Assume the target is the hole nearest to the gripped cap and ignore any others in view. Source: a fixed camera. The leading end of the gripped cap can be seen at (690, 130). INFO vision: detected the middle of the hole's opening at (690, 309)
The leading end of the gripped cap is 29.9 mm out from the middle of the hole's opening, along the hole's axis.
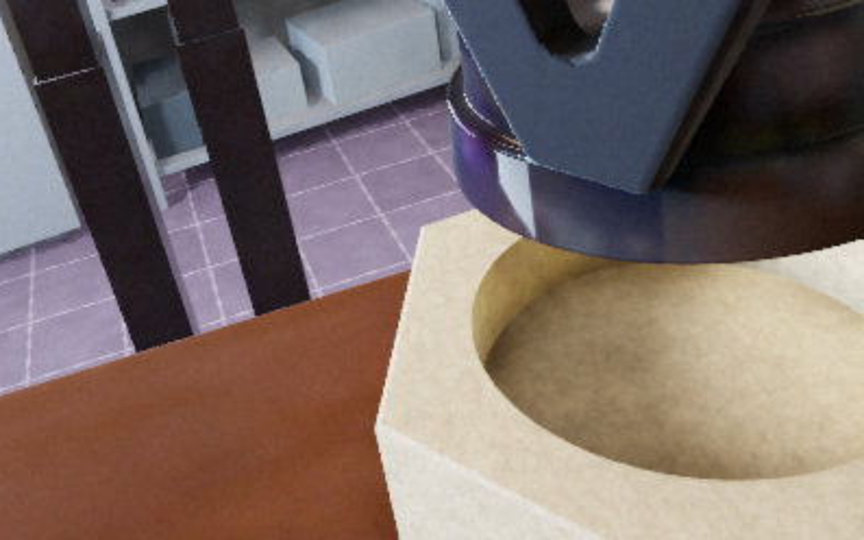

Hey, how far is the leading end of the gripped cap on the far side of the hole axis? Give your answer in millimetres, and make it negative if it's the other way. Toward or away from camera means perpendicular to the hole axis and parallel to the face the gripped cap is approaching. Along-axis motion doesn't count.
0.1
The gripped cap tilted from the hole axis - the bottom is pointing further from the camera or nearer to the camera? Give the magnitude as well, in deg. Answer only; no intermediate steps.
Nearer, 2°
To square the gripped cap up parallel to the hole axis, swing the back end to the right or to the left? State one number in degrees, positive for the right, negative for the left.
3
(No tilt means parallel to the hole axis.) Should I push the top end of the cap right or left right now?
Right
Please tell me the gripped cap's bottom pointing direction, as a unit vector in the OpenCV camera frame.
[0.23, 0.86, 0.45]
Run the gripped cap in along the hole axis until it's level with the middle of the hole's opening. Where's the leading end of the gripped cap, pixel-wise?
(688, 308)
